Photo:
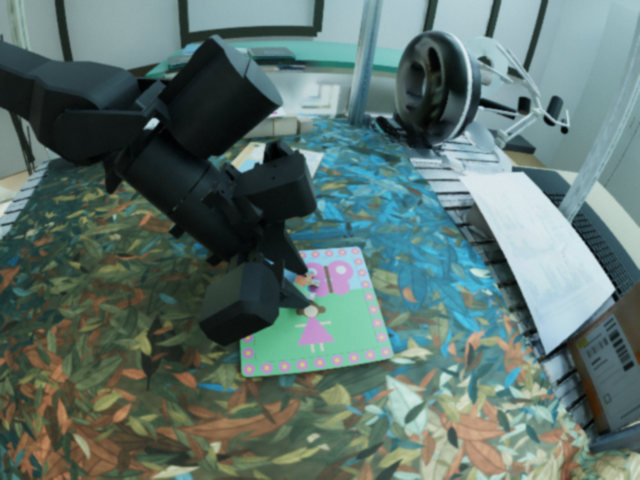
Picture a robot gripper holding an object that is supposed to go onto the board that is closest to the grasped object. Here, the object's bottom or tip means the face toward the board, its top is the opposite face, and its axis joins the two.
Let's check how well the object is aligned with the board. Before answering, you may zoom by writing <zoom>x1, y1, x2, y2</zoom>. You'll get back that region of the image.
<zoom>80, 140, 390, 450</zoom>
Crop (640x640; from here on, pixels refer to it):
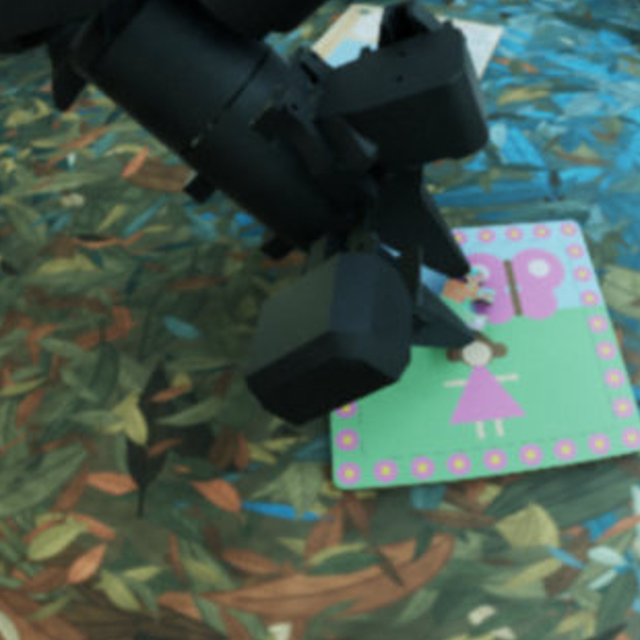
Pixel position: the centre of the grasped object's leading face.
[464, 307]
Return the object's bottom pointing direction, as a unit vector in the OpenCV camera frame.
[-0.10, 0.76, 0.65]
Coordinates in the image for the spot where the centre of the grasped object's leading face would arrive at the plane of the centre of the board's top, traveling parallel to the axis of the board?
[463, 312]
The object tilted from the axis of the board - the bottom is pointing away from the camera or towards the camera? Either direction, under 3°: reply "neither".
Towards
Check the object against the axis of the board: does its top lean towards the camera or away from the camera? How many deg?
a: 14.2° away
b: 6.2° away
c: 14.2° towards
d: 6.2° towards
b
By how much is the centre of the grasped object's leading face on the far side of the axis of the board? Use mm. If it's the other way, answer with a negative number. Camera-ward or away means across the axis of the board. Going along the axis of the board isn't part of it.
+15
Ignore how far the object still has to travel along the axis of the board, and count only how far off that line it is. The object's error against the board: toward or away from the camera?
Away
